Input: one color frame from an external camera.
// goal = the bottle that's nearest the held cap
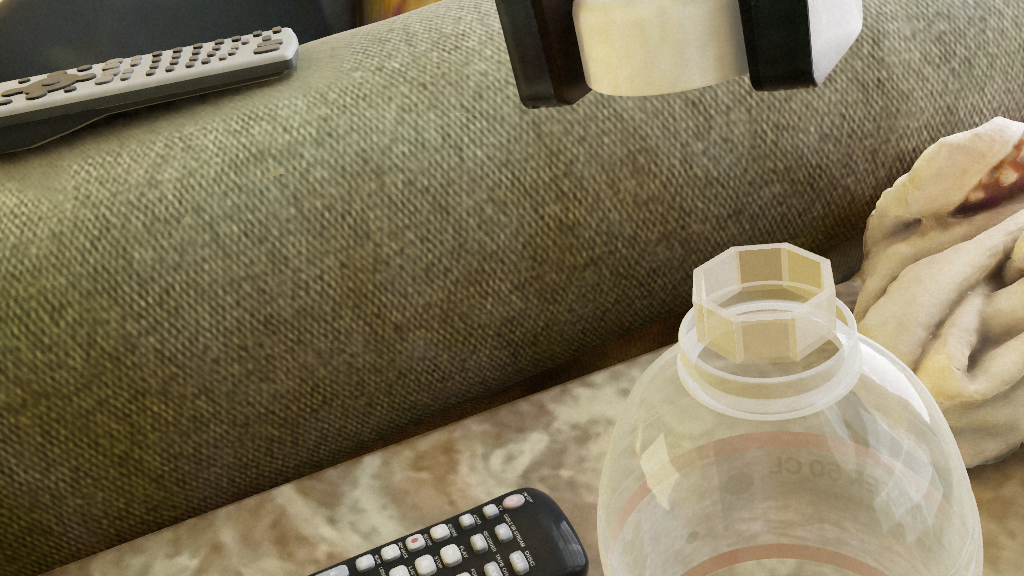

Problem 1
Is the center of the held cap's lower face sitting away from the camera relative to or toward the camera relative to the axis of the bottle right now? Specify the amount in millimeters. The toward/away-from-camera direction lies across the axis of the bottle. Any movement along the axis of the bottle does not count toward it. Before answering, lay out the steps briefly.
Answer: Bottom at (692, 56), bottle at (761, 279)
Gap along the axis ≈ 37.8 mm
Pushed straight on, it lands at (718, 305)
Its miss has a component of 22.2 px toward the camera
Scale that way ≈ 3.85 px/mm
Offset = 22.2 / 3.85 = 5.8 mm
=> Toward, 5.8 mm
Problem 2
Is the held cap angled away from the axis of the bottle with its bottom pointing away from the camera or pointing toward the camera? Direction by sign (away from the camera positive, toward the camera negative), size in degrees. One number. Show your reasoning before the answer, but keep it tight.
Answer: If it were straight, the held cap would be seen about 70° from end-on
It's seen about 74° from end-on
Its top leans 74 - 70 = 4° away from the camera, so its bottom points toward the camera
=> -4
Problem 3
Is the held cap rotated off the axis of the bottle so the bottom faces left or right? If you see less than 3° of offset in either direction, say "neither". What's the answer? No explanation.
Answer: Right
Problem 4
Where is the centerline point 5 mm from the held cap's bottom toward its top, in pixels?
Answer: (685, 17)
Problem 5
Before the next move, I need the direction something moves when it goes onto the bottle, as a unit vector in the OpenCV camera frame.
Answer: [0.20, 0.82, 0.53]
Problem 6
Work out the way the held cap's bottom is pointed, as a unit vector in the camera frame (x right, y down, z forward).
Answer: [0.26, 0.86, 0.44]
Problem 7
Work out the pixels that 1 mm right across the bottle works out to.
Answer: 7.0
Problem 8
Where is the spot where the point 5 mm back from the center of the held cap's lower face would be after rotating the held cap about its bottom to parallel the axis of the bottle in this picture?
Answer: (688, 17)
